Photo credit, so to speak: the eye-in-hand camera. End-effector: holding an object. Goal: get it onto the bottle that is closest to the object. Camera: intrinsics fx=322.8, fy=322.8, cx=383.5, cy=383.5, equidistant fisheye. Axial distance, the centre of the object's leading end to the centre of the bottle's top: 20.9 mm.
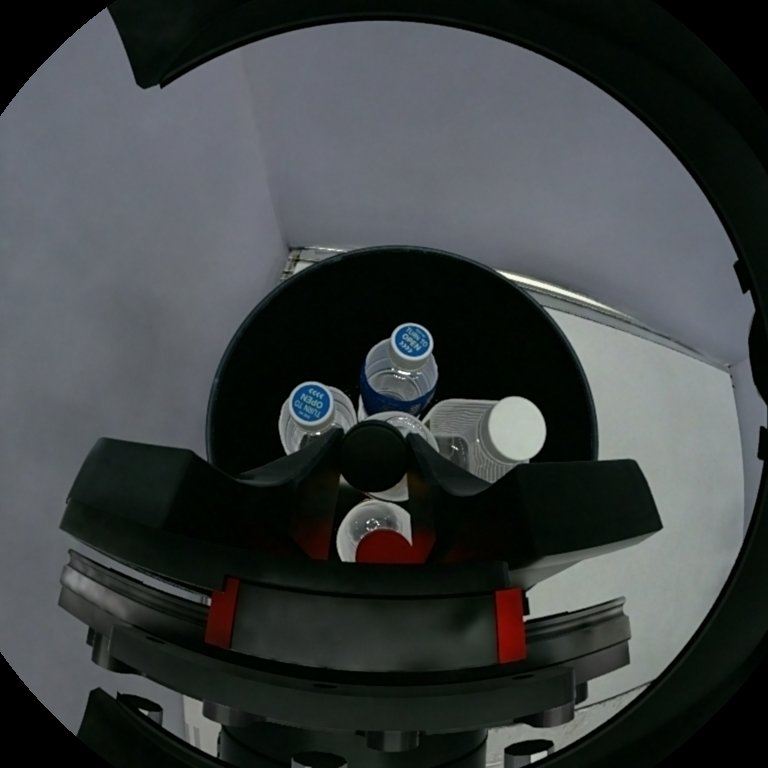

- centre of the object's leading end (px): (373, 452)
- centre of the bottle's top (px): (402, 439)
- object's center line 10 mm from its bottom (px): (372, 459)
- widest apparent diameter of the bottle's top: 48 px
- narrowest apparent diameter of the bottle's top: 47 px
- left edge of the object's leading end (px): (339, 451)
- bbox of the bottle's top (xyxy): [378, 416, 426, 463]
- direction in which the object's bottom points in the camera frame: [0.00, -0.04, 1.00]
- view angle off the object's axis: 14 degrees
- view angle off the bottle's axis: 13 degrees
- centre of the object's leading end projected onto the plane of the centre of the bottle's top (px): (372, 458)
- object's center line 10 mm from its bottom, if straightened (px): (374, 449)
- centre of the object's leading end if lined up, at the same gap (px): (408, 430)

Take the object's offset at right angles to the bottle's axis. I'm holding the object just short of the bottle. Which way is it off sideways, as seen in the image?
Left.

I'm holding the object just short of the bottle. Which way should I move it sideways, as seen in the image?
Right.

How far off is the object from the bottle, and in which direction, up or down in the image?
10.1 mm down

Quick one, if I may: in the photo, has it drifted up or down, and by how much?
Down, 10.1 mm

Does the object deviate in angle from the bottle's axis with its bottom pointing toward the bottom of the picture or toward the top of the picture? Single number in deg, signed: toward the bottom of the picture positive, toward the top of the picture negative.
-22

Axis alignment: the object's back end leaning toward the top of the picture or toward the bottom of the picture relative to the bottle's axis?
down
